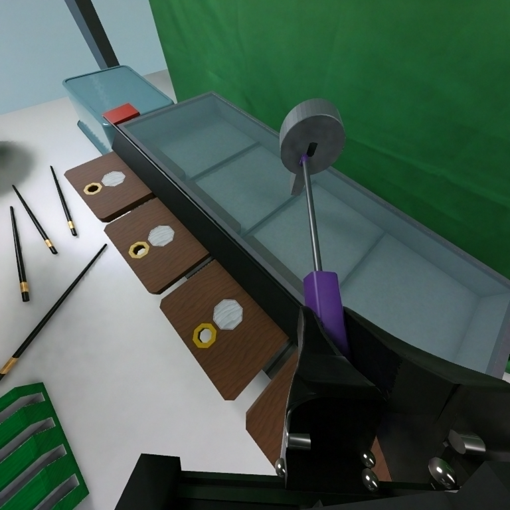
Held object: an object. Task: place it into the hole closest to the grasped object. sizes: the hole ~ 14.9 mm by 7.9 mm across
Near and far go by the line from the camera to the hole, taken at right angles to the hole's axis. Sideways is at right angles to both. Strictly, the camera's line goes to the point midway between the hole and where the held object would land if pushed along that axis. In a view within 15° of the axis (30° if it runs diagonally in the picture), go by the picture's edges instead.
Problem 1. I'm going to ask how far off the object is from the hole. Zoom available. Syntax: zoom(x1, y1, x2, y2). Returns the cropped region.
zoom(260, 110, 360, 210)
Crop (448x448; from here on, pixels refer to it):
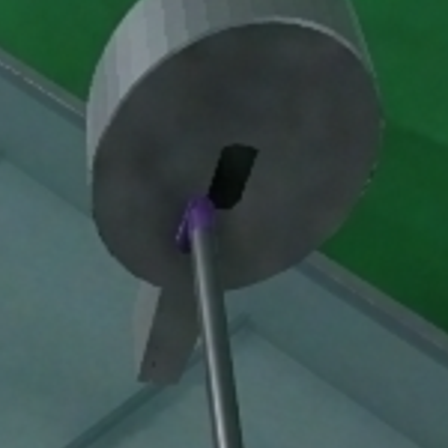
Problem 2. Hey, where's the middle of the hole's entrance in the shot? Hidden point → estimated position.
(230, 178)
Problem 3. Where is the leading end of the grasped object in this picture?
(193, 218)
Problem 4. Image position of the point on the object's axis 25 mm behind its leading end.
(202, 296)
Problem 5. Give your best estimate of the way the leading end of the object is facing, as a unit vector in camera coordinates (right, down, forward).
[0.04, -0.90, 0.44]
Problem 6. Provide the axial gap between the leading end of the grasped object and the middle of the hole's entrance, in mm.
6.3
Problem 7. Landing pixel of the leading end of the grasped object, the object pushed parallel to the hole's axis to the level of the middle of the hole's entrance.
(191, 200)
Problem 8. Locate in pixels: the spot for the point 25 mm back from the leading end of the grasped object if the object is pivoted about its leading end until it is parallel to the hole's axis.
(202, 295)
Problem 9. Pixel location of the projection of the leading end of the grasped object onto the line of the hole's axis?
(233, 196)
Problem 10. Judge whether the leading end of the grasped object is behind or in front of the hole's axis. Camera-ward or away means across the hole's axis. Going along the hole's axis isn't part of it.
behind
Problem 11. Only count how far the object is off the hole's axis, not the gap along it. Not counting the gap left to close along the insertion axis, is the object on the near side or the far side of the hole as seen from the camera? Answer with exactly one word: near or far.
far
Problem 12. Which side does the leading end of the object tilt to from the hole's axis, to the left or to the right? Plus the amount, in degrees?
0°
